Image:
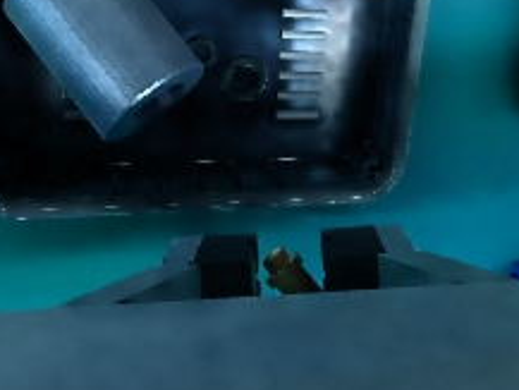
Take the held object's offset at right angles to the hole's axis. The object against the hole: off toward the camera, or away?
away
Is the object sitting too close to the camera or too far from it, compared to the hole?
Too far
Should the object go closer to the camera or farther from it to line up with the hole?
Closer
